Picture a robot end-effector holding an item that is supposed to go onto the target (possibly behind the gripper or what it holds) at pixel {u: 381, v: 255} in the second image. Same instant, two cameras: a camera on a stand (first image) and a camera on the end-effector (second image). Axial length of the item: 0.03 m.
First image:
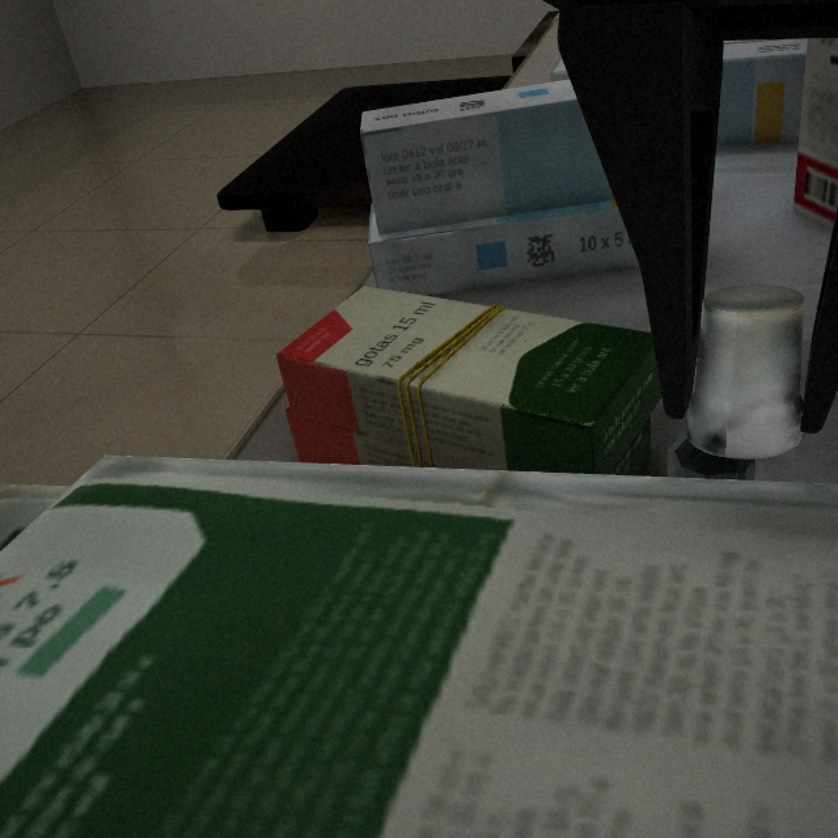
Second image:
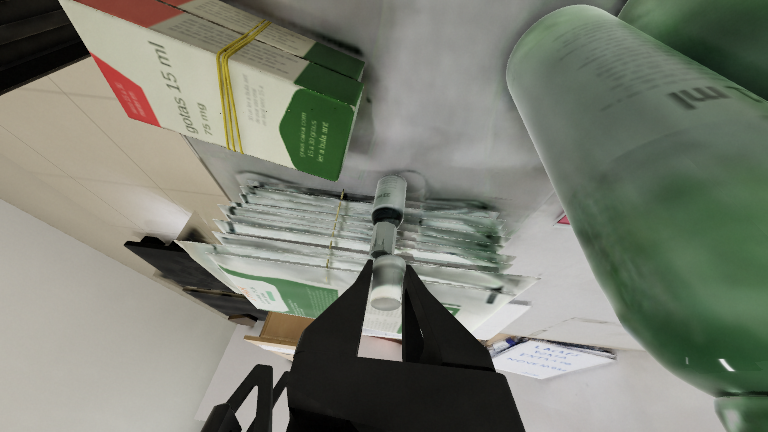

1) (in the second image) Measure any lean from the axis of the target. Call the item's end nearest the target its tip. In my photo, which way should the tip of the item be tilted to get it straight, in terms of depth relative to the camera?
Toward the camera

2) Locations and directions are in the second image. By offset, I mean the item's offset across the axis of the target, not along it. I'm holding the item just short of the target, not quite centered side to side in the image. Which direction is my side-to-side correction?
Leftward.

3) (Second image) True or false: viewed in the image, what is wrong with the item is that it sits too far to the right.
True

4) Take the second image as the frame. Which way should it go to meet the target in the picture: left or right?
Left
